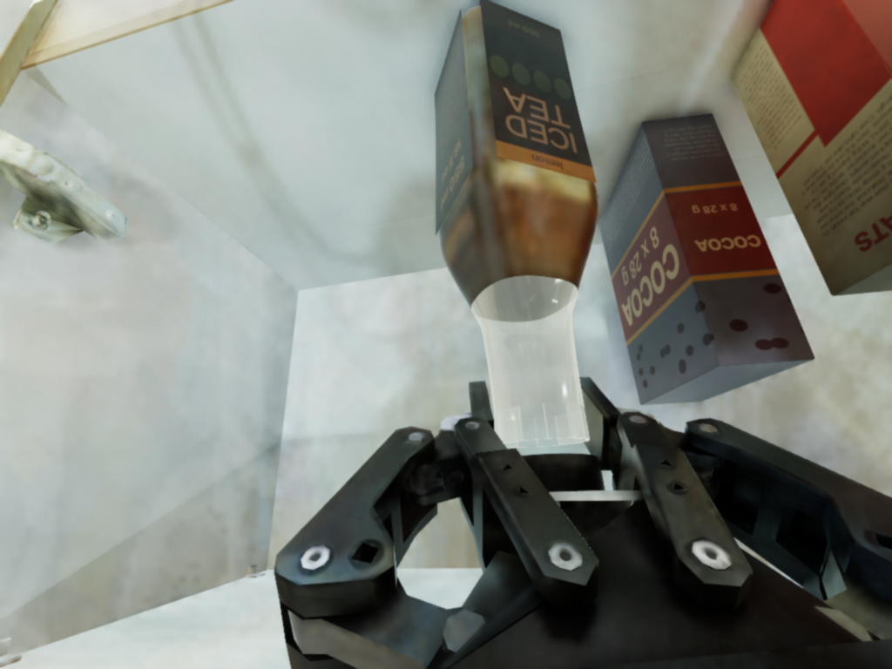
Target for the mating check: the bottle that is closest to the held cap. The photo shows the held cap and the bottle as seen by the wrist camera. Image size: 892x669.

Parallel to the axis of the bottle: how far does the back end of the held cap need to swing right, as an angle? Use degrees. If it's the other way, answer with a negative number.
0
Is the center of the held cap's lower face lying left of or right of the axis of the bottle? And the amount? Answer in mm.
left, 1.0 mm
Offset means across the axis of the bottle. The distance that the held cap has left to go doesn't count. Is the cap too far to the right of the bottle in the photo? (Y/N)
N
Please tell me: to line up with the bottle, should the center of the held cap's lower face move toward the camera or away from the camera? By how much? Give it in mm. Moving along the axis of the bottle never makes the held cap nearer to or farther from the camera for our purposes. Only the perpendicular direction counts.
Hard to tell from this view: somewhere between 13.0 mm toward and 7.0 mm away. A closer look or another angle would help.
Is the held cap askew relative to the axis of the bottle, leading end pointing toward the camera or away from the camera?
away
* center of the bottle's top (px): [542, 443]
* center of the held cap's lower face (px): [541, 461]
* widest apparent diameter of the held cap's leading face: 110 px
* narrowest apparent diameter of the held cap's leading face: 13 px
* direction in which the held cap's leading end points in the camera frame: [-0.02, -0.90, 0.43]
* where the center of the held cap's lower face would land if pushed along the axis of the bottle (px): [539, 443]
